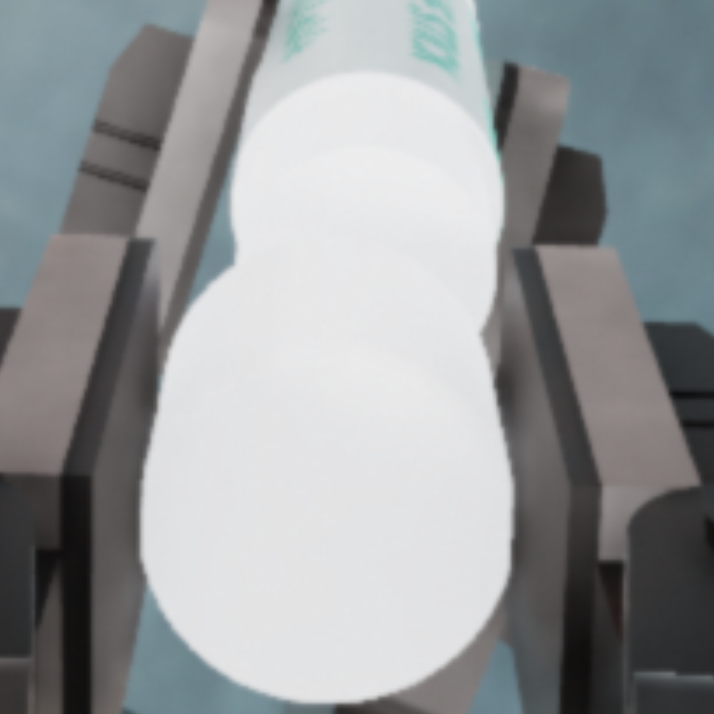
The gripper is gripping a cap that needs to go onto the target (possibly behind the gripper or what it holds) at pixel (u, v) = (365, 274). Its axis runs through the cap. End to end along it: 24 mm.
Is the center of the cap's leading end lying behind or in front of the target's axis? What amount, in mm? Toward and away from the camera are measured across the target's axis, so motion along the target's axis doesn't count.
behind, 3.8 mm
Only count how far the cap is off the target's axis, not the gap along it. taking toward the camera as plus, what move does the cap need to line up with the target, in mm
+3.8 mm
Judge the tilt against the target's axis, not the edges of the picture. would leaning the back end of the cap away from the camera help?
yes
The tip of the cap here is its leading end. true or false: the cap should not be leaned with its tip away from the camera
true
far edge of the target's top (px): (362, 398)
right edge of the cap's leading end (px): (492, 401)
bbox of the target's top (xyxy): [233, 149, 496, 396]
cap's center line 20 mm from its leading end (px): (327, 504)
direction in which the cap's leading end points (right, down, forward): [0.01, -0.13, 0.99]
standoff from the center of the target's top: 14.7 mm
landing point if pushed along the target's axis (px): (331, 319)
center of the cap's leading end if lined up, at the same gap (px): (365, 347)
